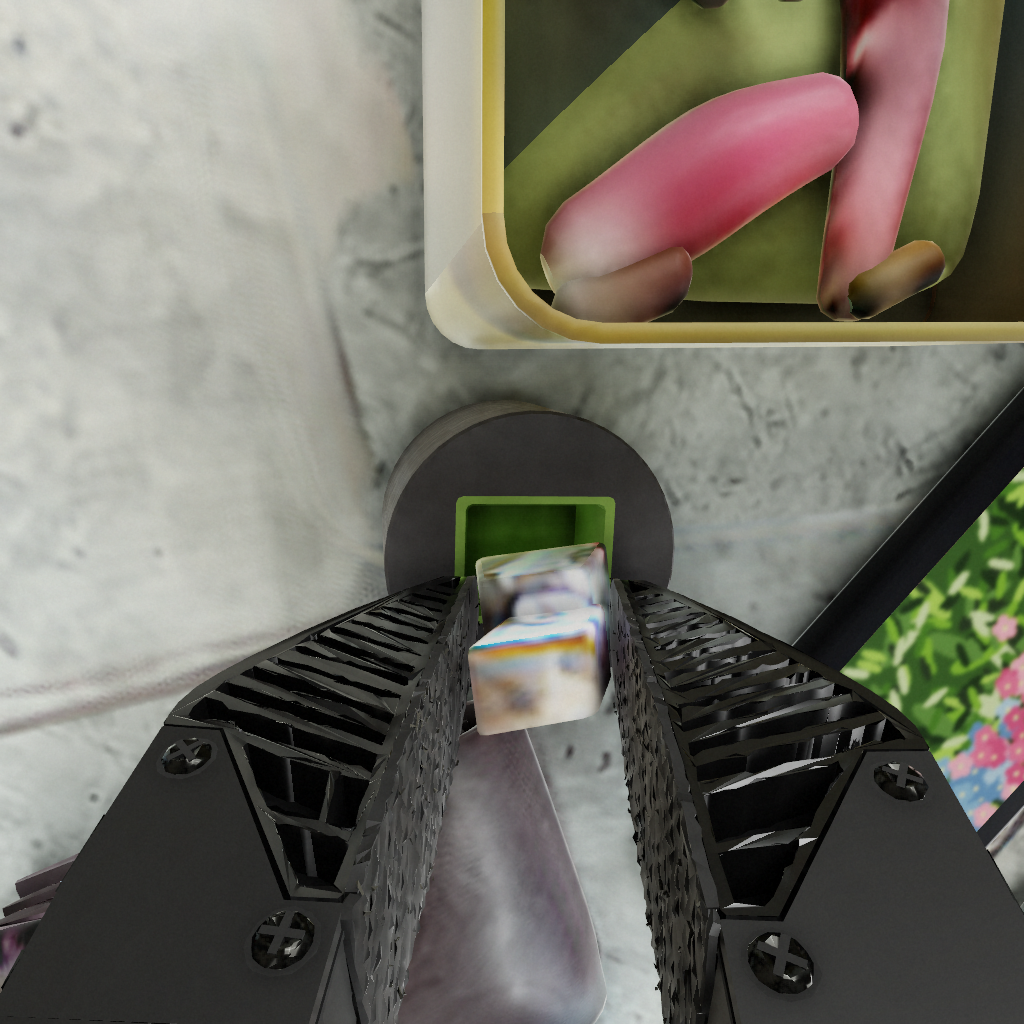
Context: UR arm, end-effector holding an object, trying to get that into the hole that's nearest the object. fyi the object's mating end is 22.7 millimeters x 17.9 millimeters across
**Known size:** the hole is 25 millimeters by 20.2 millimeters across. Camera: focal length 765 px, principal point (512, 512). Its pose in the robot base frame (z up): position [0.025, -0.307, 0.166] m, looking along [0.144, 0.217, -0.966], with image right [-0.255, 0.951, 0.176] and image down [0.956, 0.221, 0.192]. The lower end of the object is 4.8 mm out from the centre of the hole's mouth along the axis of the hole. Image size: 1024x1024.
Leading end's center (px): (545, 599)
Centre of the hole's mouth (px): (534, 560)
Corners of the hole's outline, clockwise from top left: (466, 504), (606, 504), (599, 613), (463, 616)
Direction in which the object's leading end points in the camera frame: [-0.09, -0.11, 0.99]
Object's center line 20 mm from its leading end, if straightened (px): (574, 640)
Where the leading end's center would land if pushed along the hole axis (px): (539, 591)

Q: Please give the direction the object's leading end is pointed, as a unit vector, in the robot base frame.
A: [0.06, 0.10, -0.99]

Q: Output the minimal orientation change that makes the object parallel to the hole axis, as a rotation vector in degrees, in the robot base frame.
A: [-6, 3, 0]

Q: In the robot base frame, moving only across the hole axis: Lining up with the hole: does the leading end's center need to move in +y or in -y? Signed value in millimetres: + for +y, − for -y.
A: -2

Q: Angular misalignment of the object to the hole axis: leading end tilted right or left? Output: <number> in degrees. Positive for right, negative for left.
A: 5

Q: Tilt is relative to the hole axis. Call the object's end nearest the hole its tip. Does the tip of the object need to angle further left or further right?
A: Further left

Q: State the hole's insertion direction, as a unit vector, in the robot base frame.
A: [0.00, 0.00, -1.00]

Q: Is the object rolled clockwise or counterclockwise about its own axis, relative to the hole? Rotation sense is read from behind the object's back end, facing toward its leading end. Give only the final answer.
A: Counterclockwise

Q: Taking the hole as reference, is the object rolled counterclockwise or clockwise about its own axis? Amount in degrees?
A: 8 deg counterclockwise

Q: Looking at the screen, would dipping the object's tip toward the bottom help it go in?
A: No

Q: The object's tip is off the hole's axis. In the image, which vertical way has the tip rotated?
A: Down

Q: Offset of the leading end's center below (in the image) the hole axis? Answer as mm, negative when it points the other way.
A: 6

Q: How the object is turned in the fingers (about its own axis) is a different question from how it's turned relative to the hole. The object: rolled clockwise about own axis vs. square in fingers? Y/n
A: No
